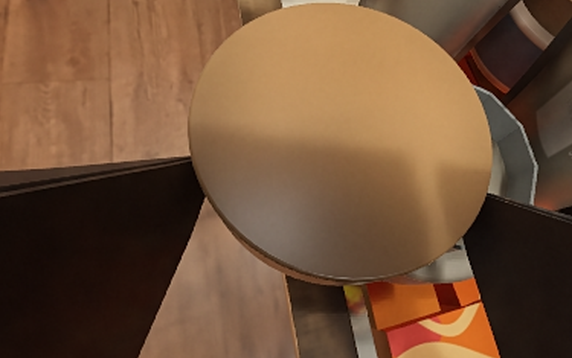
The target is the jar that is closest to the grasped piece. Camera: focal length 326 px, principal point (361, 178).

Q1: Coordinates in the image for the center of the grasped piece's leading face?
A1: (342, 152)
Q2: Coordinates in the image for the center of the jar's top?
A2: (455, 153)
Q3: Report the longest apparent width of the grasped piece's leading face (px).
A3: 257 px
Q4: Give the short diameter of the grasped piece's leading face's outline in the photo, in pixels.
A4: 233 px
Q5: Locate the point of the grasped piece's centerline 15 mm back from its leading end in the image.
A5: (352, 129)
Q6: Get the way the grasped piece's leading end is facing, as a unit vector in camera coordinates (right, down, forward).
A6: [-0.23, 0.32, 0.92]
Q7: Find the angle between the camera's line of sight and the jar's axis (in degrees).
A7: 37°
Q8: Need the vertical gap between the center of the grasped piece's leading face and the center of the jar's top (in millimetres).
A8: 10.7 mm
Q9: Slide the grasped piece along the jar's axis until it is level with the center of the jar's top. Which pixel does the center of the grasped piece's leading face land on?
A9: (337, 165)
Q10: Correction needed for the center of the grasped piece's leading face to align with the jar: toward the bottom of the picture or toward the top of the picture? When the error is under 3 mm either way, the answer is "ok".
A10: Up
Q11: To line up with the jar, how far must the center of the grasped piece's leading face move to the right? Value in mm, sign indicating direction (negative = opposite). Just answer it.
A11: +43.6
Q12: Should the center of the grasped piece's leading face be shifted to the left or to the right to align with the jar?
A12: Right
